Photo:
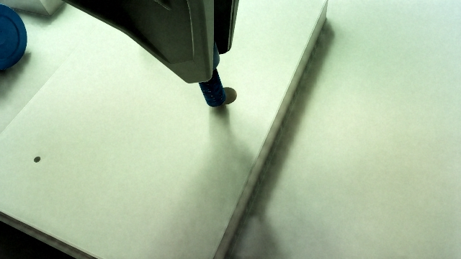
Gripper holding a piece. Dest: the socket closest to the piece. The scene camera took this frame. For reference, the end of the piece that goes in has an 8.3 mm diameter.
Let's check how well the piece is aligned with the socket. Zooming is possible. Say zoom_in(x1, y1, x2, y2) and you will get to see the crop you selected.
zoom_in(160, 50, 260, 150)
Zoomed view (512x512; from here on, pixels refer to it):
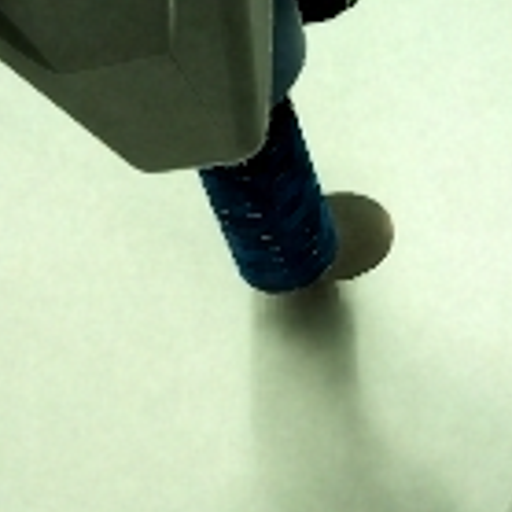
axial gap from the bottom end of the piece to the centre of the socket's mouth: 3.1 mm
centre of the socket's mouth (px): (337,235)
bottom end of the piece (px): (288,255)
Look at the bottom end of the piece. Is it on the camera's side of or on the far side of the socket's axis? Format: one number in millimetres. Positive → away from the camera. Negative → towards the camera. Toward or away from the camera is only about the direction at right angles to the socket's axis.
-3.5
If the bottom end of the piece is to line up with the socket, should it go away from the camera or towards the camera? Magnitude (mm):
away, 3.5 mm
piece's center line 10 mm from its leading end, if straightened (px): (268,170)
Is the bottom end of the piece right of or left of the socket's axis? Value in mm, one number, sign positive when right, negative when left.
-4.1
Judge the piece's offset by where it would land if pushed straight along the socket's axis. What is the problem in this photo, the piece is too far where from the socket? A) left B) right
A
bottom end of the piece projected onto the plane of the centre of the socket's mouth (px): (294,279)
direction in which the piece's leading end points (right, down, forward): [0.20, 0.58, 0.79]
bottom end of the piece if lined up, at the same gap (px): (332,210)
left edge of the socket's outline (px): (282,247)
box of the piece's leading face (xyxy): [237, 215, 339, 296]
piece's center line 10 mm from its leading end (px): (257,167)
